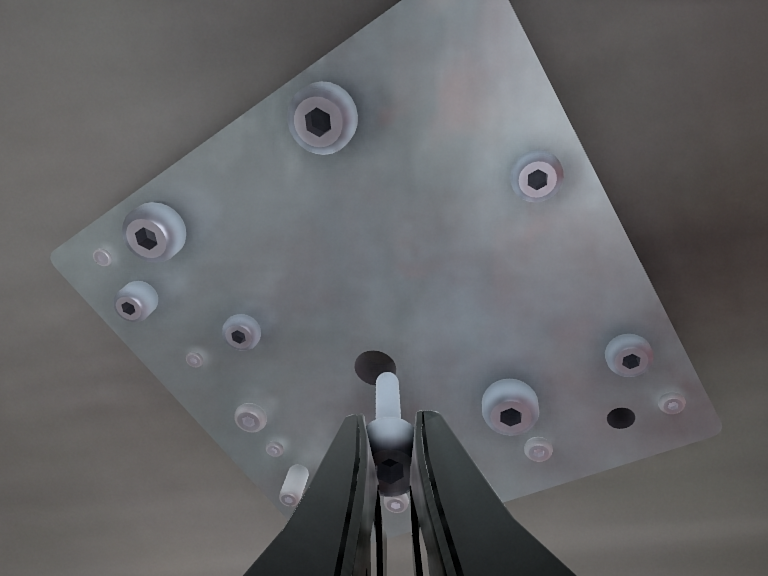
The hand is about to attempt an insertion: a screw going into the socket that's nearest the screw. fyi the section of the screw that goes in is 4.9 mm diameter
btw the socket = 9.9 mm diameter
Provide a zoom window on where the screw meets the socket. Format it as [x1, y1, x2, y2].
[280, 260, 540, 520]
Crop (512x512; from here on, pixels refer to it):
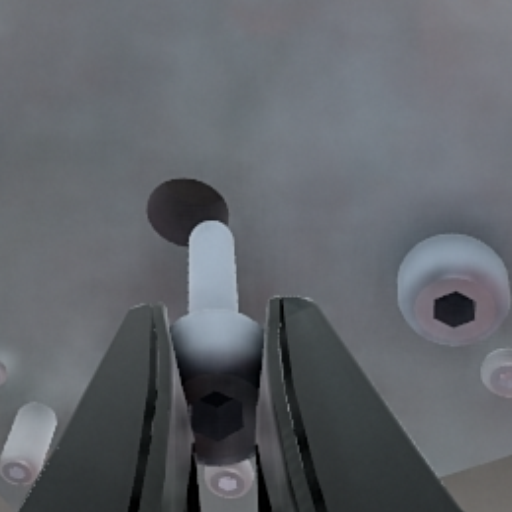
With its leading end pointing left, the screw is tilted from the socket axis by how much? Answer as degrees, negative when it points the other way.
+6.8
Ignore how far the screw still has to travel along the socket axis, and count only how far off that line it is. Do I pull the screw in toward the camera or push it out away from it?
Push it out away from the camera, 3.9 mm.
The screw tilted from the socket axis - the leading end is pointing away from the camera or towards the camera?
away
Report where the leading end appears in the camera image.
(211, 238)
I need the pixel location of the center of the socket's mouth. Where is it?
(187, 213)
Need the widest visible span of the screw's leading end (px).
45
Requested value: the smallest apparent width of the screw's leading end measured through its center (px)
40
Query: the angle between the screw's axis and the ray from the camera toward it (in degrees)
28.1
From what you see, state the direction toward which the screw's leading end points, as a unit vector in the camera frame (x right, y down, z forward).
[-0.01, -0.32, 0.95]
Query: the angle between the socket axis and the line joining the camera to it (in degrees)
36.7
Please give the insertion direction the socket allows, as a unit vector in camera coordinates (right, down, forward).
[0.15, -0.46, 0.88]
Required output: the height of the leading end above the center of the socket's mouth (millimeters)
8.5
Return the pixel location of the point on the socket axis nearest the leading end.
(175, 257)
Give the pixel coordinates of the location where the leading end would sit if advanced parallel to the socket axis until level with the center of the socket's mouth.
(221, 194)
